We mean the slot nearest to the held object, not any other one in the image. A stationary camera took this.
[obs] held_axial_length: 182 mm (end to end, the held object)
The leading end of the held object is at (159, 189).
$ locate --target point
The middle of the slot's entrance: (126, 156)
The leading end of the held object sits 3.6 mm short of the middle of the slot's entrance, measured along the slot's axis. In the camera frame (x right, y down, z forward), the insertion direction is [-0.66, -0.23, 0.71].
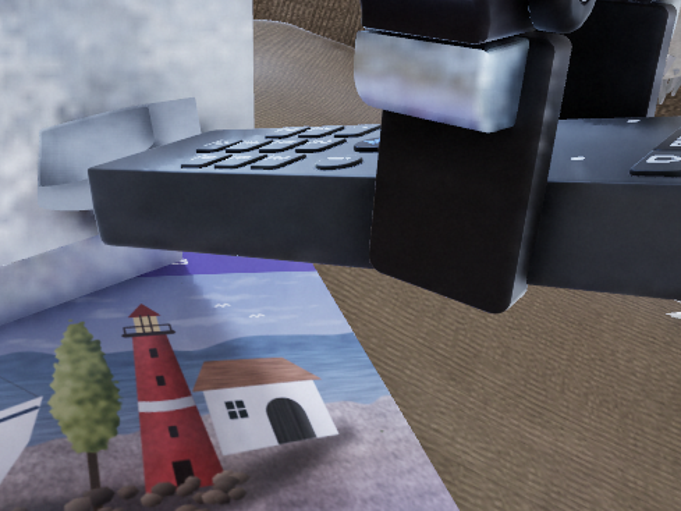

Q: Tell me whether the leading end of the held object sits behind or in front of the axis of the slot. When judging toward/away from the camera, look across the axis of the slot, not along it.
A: behind

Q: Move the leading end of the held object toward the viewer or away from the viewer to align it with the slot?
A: toward

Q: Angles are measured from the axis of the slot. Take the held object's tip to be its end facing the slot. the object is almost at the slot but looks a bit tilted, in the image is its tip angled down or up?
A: its tip is angled down.

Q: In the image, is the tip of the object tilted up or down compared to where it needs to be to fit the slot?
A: down

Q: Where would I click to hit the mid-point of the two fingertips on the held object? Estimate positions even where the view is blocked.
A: (511, 244)

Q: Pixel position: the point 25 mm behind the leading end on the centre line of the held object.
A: (230, 192)

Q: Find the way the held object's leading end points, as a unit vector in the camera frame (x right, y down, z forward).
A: [-0.72, -0.01, 0.69]

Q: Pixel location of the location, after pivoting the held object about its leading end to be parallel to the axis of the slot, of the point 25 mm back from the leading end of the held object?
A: (223, 216)

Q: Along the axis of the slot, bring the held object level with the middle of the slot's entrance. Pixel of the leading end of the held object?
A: (150, 186)
